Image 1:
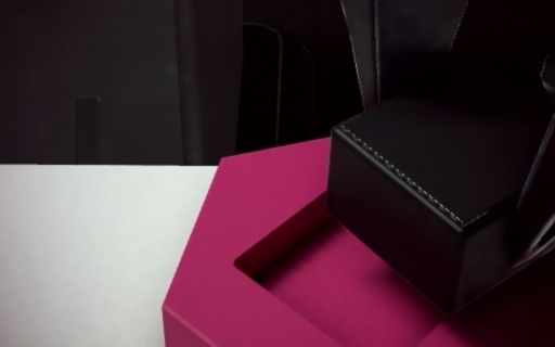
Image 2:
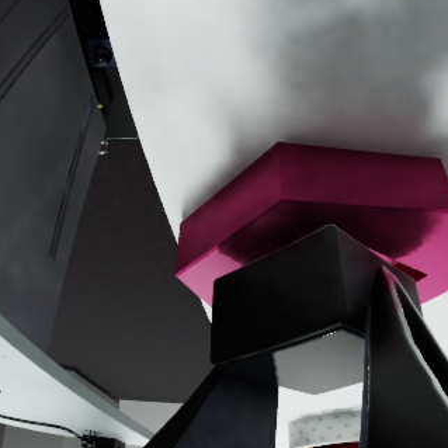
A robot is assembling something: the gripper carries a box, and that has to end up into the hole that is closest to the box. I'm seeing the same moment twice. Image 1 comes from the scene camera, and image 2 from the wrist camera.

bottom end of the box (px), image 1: [451, 221]
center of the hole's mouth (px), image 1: [372, 259]
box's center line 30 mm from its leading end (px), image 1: [466, 137]
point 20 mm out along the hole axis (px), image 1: [377, 206]
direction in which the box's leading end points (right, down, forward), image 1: [-0.03, 0.73, 0.68]
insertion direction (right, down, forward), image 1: [-0.01, 0.72, 0.69]
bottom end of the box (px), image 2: [317, 281]
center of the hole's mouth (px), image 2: [331, 286]
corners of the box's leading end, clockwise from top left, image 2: [211, 278], [331, 219], [416, 278], [307, 322]
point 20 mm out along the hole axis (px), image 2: [337, 334]
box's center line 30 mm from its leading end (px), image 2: [325, 366]
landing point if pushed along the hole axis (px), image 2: [315, 260]
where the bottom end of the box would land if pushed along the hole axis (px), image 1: [448, 242]
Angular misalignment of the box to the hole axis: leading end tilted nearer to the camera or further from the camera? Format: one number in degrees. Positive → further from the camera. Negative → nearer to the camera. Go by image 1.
-1
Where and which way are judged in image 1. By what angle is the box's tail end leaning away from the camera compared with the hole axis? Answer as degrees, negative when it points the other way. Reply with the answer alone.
1
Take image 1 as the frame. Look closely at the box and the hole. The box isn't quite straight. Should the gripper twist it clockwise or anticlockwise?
anticlockwise
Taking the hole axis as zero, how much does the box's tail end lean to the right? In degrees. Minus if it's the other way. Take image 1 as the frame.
1
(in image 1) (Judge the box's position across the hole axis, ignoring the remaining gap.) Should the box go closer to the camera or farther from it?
Closer
